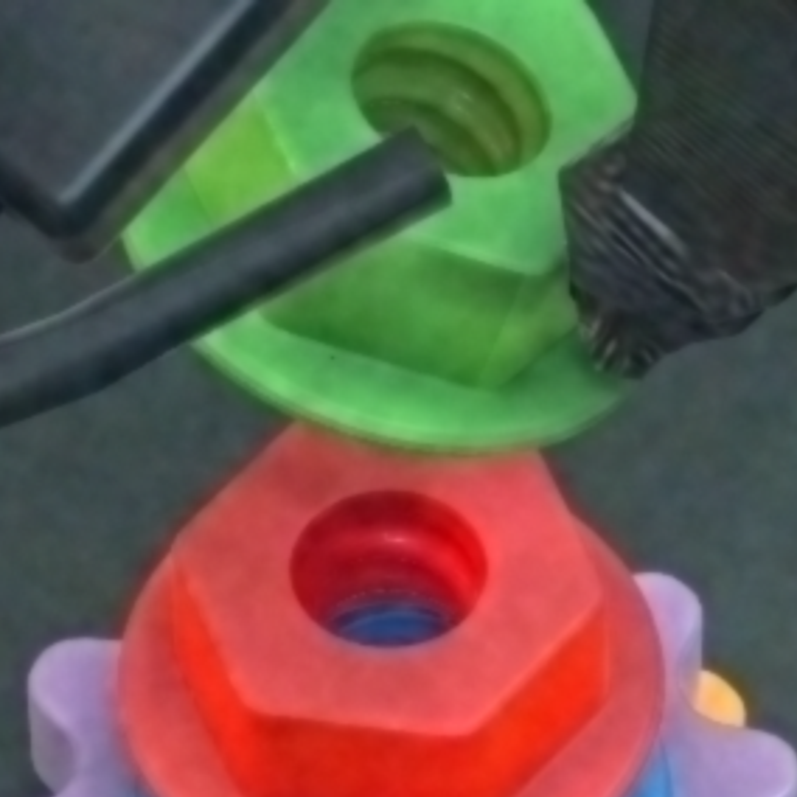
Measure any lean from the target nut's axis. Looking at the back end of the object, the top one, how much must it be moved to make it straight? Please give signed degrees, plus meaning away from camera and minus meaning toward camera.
-4°

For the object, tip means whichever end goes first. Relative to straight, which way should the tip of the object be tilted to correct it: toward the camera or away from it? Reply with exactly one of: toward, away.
away

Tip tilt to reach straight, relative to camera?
4° away from the camera.

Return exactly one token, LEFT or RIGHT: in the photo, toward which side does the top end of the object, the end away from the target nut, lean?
RIGHT

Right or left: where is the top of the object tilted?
right
